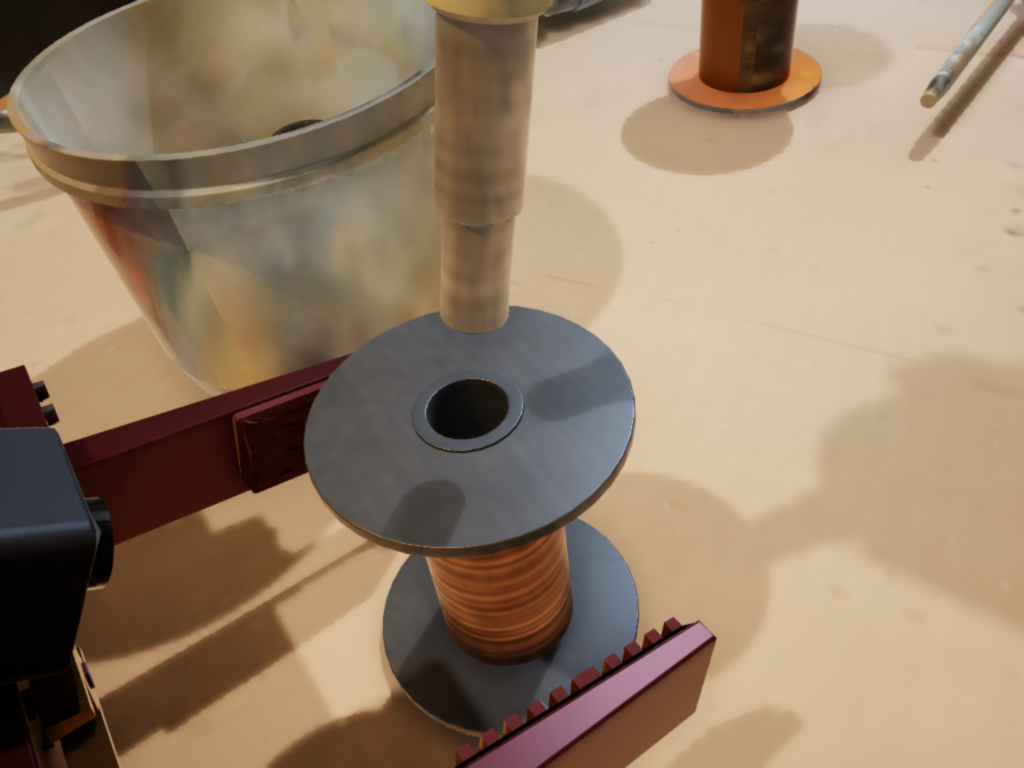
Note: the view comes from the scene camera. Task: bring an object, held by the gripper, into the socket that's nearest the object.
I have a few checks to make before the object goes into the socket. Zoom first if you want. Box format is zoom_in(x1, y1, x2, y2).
zoom_in(210, 120, 680, 590)
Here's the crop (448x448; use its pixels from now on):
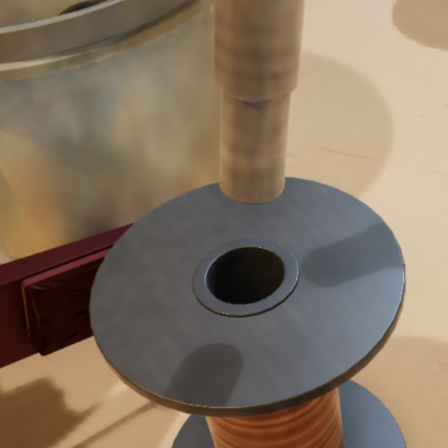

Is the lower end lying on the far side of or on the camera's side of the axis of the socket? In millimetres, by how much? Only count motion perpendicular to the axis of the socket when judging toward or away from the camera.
Camera's side, 3 mm

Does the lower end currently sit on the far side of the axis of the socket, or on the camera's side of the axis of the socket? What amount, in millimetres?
Camera's side, 3 mm

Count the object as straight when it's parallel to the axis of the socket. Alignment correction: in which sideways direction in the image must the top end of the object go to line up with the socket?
Left

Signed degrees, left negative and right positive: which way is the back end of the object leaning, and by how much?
+11°

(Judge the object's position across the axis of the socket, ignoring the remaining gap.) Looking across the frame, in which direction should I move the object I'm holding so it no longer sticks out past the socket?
To the left.

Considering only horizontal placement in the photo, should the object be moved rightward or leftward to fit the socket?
It should be moved leftward.

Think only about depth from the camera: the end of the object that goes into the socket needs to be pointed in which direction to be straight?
Away from the camera
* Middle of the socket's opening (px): (245, 274)
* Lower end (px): (251, 189)
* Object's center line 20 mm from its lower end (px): (256, 72)
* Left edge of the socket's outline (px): (206, 282)
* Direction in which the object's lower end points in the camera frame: [-0.06, 0.77, 0.63]
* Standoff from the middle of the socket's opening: 21 mm
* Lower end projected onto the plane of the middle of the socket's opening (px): (268, 281)
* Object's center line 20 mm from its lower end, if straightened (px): (231, 79)
